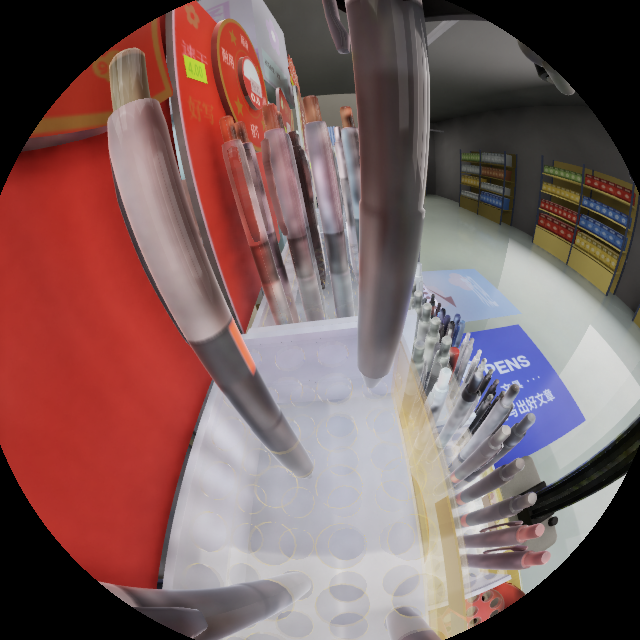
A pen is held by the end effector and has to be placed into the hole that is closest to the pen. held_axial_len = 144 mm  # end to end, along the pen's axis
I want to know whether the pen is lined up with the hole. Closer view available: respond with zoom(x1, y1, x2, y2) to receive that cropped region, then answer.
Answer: zoom(270, 300, 420, 450)
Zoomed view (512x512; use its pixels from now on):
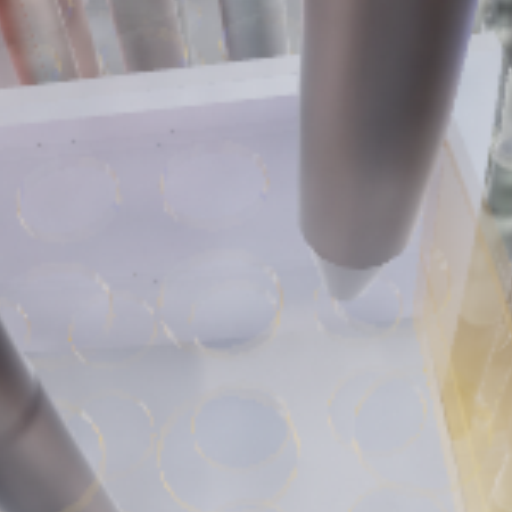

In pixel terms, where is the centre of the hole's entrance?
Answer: [390, 276]

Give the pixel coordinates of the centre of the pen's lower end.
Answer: [344, 288]

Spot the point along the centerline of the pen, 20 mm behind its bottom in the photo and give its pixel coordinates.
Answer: [365, 169]

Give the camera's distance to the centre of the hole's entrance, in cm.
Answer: 8.4 cm

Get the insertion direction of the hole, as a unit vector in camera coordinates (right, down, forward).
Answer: [0.12, 0.80, 0.59]

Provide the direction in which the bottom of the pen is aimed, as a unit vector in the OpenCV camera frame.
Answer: [0.09, 0.68, 0.73]

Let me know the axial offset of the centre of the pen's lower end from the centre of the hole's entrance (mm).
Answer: 2.5 mm

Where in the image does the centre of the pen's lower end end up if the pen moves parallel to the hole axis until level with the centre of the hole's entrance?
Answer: [343, 303]

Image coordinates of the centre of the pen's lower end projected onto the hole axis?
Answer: [392, 261]

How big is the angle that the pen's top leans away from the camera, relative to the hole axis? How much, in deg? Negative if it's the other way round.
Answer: -10

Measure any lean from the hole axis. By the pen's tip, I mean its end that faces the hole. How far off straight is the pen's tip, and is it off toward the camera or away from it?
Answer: 10°, away from the camera

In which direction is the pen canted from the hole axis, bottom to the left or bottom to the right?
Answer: Left

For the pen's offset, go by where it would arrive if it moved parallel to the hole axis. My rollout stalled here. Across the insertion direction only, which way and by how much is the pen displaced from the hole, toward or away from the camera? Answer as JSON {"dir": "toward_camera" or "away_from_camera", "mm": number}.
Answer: {"dir": "toward_camera", "mm": 3.8}

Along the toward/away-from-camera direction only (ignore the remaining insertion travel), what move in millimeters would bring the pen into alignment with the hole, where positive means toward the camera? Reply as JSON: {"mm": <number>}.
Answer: {"mm": -3.8}
